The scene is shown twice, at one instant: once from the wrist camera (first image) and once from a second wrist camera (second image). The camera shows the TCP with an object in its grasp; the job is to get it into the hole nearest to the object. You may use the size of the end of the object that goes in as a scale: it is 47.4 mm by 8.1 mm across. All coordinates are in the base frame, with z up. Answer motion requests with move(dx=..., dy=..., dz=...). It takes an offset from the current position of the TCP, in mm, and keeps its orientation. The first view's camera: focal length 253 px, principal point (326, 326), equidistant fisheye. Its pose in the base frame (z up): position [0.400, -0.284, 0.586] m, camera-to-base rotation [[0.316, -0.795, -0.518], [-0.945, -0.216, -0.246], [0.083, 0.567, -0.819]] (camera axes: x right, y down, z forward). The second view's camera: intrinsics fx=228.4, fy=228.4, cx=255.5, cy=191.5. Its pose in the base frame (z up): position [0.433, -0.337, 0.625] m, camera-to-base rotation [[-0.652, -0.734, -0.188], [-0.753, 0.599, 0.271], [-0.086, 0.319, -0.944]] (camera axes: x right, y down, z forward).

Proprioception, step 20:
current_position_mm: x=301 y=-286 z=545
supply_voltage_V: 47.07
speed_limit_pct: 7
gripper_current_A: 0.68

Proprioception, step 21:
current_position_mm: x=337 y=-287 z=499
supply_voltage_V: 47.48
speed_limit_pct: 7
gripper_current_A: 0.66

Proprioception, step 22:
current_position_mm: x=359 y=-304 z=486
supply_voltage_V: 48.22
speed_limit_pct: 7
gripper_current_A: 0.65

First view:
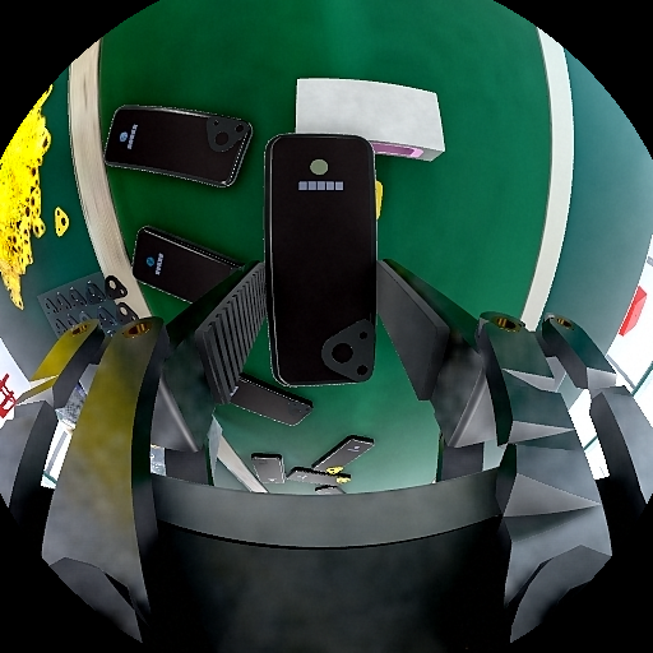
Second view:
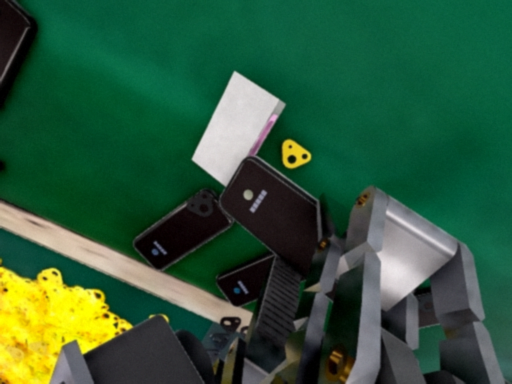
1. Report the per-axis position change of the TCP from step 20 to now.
x=58 y=-18 z=-59
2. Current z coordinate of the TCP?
486 mm
